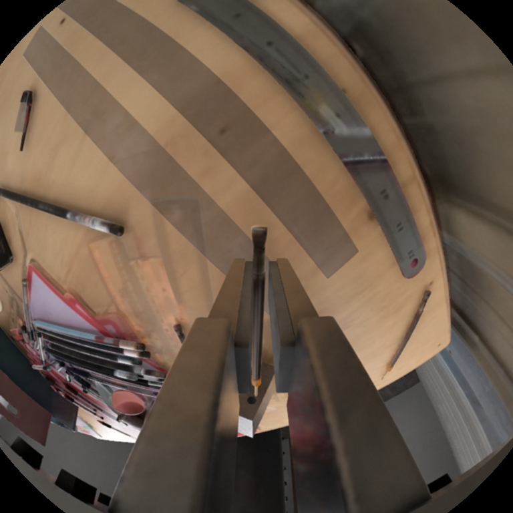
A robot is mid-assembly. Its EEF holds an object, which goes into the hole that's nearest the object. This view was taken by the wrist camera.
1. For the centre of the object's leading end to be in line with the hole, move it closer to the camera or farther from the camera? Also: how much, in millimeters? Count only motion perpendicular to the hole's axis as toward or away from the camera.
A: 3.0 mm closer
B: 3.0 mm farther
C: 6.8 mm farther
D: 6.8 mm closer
A
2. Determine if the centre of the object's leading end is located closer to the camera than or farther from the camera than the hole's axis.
Farther
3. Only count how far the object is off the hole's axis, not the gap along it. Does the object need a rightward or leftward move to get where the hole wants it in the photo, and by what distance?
Leftward, 3.1 mm
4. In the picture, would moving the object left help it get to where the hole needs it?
Yes
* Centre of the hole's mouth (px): (251, 400)
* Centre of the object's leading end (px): (255, 396)
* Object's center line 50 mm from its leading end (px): (256, 358)
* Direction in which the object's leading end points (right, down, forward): [-0.01, 0.89, 0.46]
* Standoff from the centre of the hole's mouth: 1.7 mm
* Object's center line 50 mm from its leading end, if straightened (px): (256, 358)
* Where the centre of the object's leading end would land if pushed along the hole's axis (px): (255, 397)
